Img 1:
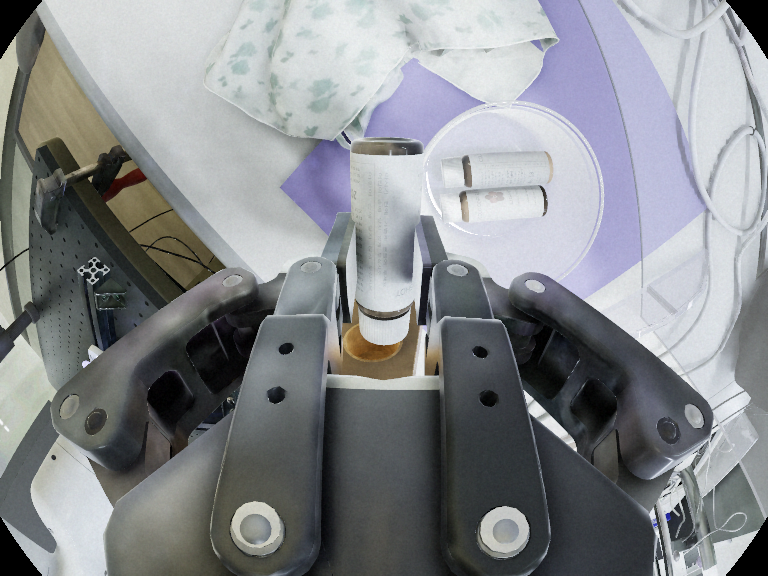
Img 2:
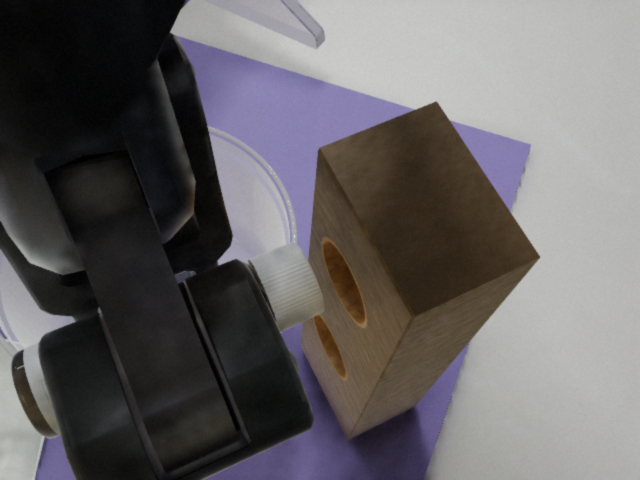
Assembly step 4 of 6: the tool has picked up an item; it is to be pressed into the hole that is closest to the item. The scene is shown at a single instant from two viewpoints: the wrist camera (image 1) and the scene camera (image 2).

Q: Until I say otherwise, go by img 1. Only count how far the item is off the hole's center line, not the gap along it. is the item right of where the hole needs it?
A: yes

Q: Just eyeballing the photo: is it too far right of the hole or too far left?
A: It's too far right.

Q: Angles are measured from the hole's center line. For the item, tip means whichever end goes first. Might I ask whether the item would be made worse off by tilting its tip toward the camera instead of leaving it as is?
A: Yes

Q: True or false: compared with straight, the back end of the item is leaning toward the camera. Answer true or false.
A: false

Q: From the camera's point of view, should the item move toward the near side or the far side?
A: Toward the far side.

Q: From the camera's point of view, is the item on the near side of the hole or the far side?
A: The near side.

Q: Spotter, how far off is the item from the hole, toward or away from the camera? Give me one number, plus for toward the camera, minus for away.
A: +1.7 mm
